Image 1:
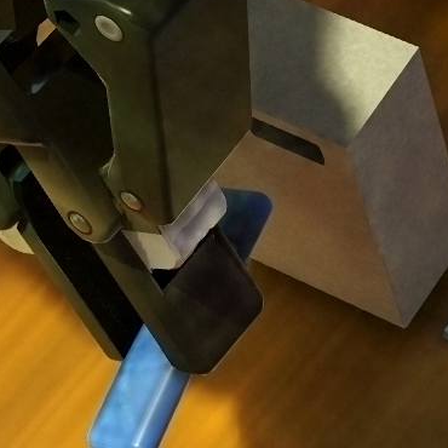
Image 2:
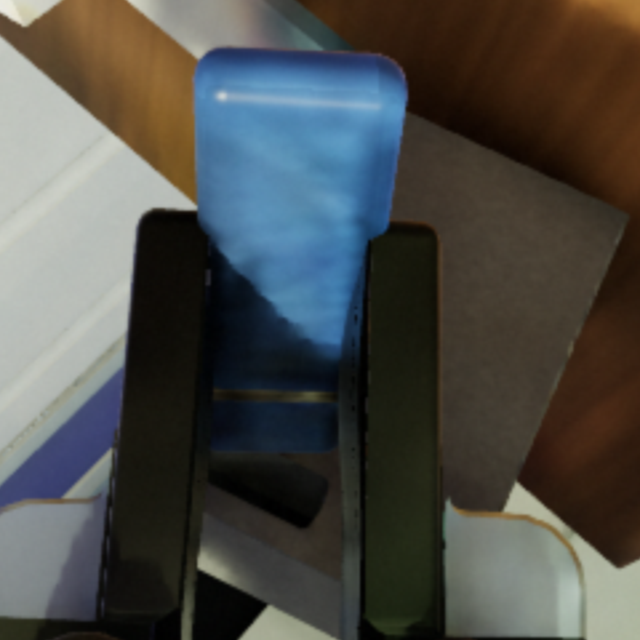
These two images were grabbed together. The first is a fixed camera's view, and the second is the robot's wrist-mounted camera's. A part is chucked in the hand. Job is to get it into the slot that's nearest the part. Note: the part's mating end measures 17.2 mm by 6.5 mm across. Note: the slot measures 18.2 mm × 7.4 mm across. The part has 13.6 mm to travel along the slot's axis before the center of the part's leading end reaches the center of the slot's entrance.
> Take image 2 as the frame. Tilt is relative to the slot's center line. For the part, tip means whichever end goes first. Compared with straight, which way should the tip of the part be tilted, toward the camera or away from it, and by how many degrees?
Away from the camera, 10.0°

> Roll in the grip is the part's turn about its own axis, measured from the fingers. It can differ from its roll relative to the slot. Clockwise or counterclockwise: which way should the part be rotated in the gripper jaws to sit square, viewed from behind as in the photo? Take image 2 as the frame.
Clockwise

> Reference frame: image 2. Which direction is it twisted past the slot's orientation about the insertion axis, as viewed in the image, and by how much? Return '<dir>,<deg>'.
counterclockwise,27.2

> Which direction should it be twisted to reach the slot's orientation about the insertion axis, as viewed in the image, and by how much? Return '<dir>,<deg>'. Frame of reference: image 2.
clockwise,27.2
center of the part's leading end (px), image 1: x=244, y=191
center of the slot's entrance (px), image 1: x=284, y=139
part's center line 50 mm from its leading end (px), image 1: x=129, y=420
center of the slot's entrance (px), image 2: x=256, y=474
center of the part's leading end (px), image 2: x=268, y=438
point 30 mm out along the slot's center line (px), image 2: x=275, y=379
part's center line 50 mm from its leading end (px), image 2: x=306, y=130
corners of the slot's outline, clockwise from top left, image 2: x=206, y=417, x=335, y=482, x=309, y=533, x=177, y=467
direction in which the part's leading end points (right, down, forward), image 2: [-0.10, 0.61, 0.79]
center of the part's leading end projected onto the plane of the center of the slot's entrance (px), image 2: x=260, y=476
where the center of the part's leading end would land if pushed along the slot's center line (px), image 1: x=282, y=138

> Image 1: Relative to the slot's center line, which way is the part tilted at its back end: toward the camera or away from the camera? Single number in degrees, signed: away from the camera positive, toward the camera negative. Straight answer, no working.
5.4

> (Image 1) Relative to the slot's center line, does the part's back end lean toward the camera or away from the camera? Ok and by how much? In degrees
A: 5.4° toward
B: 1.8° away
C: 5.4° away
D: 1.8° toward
C
